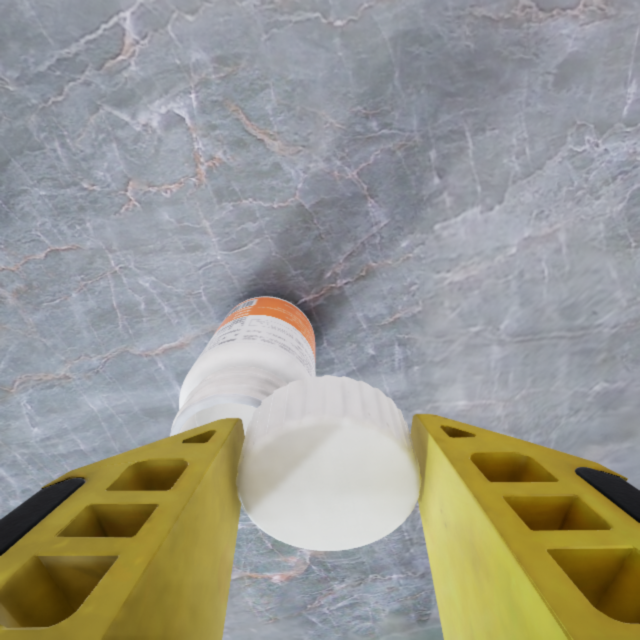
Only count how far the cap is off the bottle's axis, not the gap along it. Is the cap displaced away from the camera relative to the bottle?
No
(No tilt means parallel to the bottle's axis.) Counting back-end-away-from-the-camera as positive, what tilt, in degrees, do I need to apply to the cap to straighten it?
-4 degrees
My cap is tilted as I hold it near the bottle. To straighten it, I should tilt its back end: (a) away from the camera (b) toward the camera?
b
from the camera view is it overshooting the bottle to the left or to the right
to the right
